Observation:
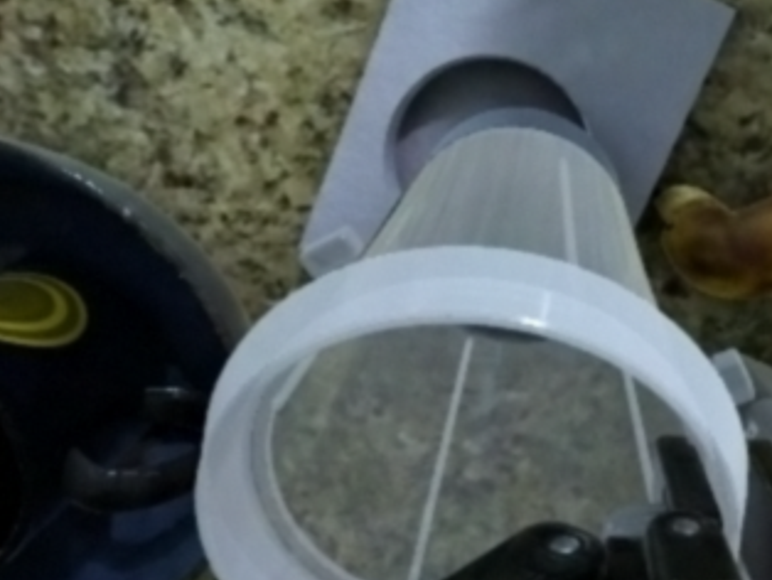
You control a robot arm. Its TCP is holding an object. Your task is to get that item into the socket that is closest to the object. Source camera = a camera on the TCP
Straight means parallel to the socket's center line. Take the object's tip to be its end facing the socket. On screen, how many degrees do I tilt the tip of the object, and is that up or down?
16°, down

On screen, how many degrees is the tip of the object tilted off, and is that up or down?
16°, up

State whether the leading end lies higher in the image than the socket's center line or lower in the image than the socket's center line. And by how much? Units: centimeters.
Lower, 1.32 cm

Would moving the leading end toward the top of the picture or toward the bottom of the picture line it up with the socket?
Up
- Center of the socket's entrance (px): [489, 165]
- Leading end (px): [520, 206]
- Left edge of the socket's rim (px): [383, 165]
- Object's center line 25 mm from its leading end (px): [516, 235]
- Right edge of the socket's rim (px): [595, 165]
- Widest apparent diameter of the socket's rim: 216 px
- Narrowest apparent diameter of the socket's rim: 210 px
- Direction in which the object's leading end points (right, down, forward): [0.00, -0.50, 0.87]
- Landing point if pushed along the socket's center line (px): [521, 201]
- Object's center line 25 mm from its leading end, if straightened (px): [518, 215]
